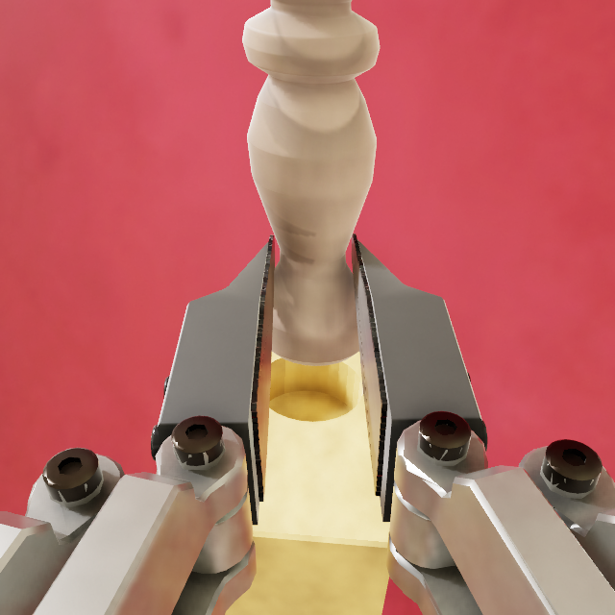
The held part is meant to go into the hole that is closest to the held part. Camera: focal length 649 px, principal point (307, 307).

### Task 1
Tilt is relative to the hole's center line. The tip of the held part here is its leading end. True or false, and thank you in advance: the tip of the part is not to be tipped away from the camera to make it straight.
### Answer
False
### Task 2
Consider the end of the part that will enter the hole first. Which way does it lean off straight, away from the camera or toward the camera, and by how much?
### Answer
Toward the camera, 2°
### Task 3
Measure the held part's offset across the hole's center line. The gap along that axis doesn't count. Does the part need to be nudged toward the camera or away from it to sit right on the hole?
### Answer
Away from it
